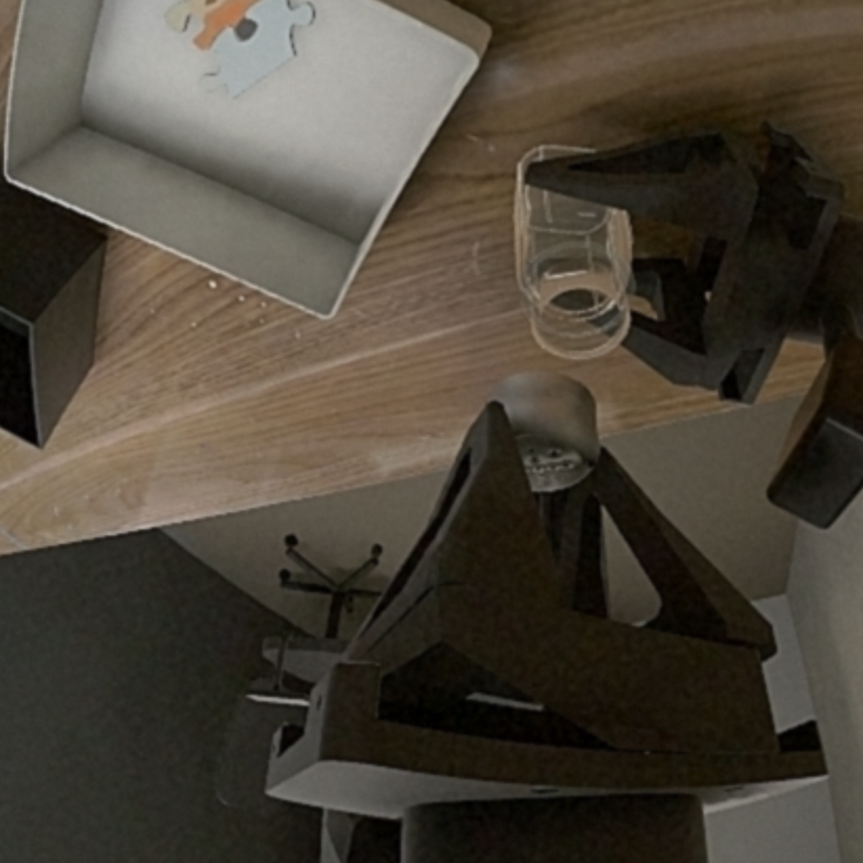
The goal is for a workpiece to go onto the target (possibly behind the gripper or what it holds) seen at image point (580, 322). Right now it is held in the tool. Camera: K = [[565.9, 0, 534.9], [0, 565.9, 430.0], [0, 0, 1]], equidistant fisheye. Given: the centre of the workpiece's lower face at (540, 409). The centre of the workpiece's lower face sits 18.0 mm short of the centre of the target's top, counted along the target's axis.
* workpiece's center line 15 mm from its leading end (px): (539, 449)
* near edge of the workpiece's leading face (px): (536, 370)
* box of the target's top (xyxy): [531, 281, 630, 359]
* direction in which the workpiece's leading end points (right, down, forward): [0.04, -0.79, 0.62]
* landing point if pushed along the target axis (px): (539, 368)
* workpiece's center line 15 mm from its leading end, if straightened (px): (541, 448)

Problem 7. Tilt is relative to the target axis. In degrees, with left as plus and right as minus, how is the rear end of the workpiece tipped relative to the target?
+3°

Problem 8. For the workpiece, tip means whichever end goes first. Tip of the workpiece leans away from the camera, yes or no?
No

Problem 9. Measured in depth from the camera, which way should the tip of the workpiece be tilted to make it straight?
Away from the camera

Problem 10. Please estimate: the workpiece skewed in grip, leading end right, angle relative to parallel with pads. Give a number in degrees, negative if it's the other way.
0

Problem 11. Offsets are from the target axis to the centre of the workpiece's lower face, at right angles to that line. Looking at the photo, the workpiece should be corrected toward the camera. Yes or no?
Yes

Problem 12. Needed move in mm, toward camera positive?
17.8 mm
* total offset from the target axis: 22.3 mm
